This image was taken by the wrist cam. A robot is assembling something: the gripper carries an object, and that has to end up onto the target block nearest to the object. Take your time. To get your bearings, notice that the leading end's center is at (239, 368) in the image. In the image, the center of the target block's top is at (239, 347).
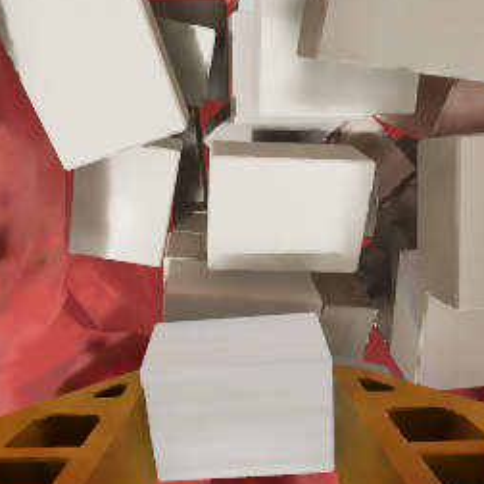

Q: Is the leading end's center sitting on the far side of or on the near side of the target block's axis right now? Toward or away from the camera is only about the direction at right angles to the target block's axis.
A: Far side
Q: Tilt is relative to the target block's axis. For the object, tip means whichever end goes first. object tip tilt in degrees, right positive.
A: 4
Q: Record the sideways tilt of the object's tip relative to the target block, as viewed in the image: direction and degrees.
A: Right, 4°
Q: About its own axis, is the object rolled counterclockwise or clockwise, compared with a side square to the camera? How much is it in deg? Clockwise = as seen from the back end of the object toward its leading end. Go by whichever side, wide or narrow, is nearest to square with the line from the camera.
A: Counterclockwise, 4°
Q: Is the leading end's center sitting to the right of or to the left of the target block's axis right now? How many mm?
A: Left, 0.4 mm
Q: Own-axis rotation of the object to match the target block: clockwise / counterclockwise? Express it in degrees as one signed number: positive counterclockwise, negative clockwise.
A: -10
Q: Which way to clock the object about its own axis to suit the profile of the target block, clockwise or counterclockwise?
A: Clockwise
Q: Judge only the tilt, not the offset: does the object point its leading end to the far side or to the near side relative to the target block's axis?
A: Far side
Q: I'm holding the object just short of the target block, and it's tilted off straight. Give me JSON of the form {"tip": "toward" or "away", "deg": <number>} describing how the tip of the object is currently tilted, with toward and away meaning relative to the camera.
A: {"tip": "away", "deg": 5}
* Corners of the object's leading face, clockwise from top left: (154, 322), (316, 310), (318, 412), (170, 421)
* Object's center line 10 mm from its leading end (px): (240, 398)
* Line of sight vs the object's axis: 36°
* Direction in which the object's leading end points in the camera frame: [0.02, -0.32, 0.95]
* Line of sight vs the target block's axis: 38°
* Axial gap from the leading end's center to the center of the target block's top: 2.5 mm
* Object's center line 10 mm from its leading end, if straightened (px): (243, 401)
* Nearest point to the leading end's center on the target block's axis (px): (239, 354)
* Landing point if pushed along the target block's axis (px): (238, 361)
